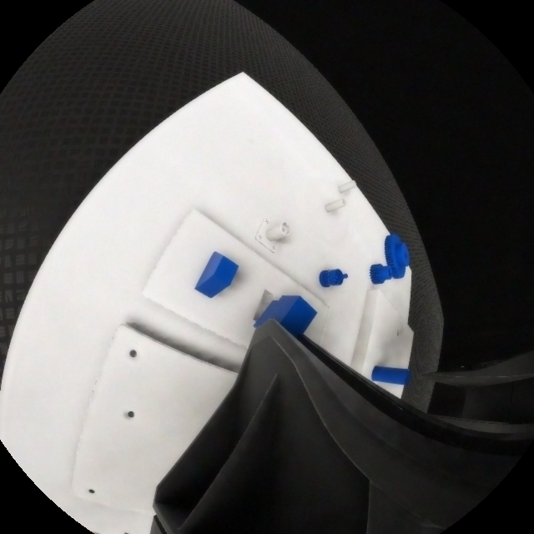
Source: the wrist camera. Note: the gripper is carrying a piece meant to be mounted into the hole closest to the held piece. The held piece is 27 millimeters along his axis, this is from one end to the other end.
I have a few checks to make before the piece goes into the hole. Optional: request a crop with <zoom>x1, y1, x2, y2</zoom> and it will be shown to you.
<zoom>210, 250, 340, 380</zoom>
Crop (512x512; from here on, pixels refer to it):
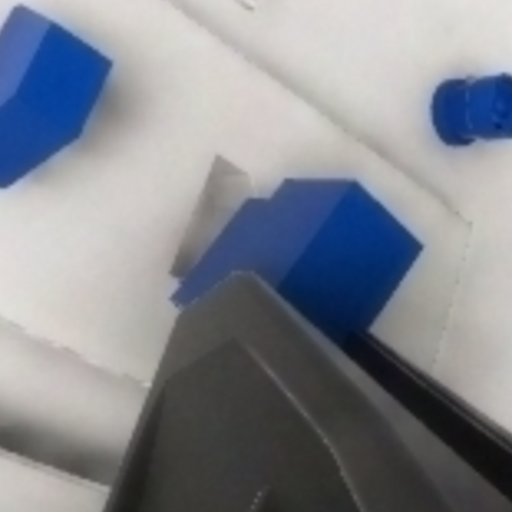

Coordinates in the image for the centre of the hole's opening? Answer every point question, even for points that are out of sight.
(220, 228)

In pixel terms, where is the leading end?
(231, 267)

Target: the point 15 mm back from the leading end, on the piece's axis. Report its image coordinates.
(284, 280)

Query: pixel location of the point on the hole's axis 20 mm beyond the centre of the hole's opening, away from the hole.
(316, 228)

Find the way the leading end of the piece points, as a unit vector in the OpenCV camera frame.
[-0.39, 0.11, 0.91]

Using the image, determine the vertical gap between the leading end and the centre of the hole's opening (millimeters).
9.3

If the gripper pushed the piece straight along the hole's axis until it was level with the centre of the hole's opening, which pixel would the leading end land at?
(191, 264)

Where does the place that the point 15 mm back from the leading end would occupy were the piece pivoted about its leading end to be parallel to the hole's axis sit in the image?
(309, 272)

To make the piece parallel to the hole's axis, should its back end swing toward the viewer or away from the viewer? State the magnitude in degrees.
13° away

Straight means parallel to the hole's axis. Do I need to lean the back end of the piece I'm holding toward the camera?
No.

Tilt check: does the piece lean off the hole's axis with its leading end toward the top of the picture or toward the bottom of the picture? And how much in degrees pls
4° up

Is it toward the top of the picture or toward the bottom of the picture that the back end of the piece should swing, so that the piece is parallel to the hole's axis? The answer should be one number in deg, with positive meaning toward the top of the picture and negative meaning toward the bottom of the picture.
4

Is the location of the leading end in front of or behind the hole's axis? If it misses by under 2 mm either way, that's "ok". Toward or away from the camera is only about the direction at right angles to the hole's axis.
in front

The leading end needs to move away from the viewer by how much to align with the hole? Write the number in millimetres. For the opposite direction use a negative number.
4.7

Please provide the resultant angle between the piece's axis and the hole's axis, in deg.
14
